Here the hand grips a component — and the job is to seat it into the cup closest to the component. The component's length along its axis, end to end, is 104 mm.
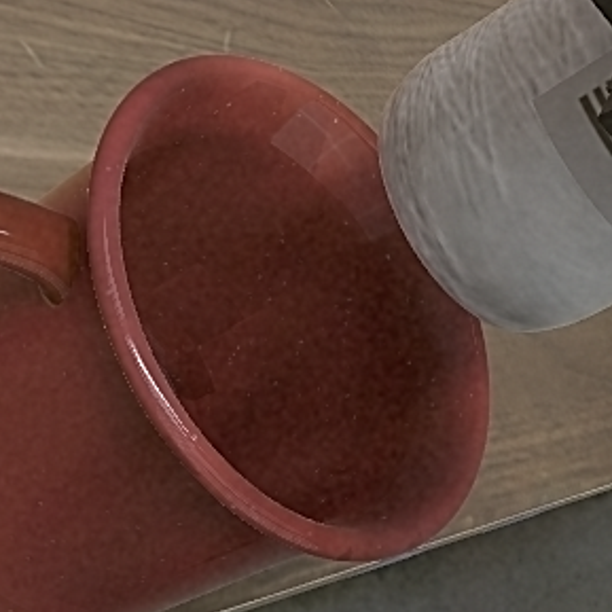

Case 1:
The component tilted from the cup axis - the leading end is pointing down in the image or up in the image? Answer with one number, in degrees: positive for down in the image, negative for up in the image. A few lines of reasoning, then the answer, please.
Leading end at (455,215)
20 mm back along its center line: (552,158)
If it were straight, that would be at (550,163)
The difference has a component of 3.1 px up in the image
At about 6.29 px/mm, that's 3.1 / 6.29 = 0.5 mm
Its rear end leans asin(0.5 / 20) = 1° that way, so its leading end points down in the image
=> 1
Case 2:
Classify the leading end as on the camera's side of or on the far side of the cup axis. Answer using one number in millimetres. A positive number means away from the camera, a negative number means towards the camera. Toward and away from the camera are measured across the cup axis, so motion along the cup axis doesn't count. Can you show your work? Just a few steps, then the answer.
Leading end at (455,215), cup at (323,287)
Gap along the axis ≈ 30.0 mm
Pushed straight in, it lands at (326,286)
Its miss has a component of 2.3 px away from the camera
Scale that way ≈ 3.48 px/mm
Offset = 2.3 / 3.48 = 0.7 mm
=> 0.7
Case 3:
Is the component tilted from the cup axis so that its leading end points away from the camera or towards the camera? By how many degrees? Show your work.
Leading end at (455,215)
20 mm back along its center line: (552,158)
If it were straight, that would be at (550,163)
The difference has a component of 3.8 px away from the camera
At about 2.73 px/mm, that's 3.8 / 2.73 = 1.4 mm
Its rear end leans asin(1.4 / 20) = 4° that way, so its leading end points towards the camera
=> towards, 4 degrees
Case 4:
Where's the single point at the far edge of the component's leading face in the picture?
(500,191)
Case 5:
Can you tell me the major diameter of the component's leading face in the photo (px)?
252 px
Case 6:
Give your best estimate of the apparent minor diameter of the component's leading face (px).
112 px
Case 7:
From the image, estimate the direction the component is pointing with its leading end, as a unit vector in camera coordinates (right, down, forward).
[-0.79, 0.48, 0.39]
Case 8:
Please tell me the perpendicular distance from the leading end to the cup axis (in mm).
0.7 mm
